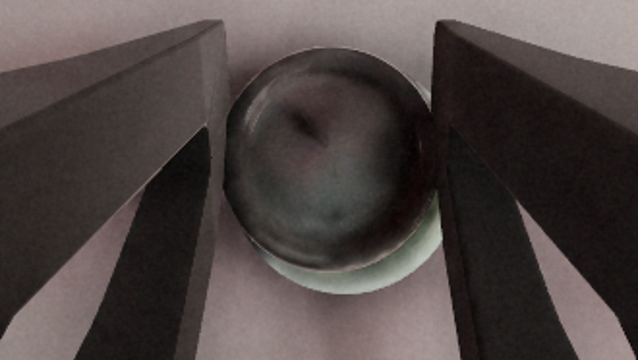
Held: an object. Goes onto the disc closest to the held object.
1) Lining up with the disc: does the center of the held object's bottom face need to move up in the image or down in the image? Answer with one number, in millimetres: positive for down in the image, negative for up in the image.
0
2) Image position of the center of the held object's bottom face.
[330, 155]
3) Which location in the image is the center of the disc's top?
[345, 165]
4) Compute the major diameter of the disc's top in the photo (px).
237 px
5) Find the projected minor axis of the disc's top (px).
228 px
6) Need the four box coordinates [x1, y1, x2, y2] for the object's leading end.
[221, 52, 438, 272]
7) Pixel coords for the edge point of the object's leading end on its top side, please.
[331, 52]
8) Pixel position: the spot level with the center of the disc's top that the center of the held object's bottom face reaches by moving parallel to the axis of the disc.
[330, 161]
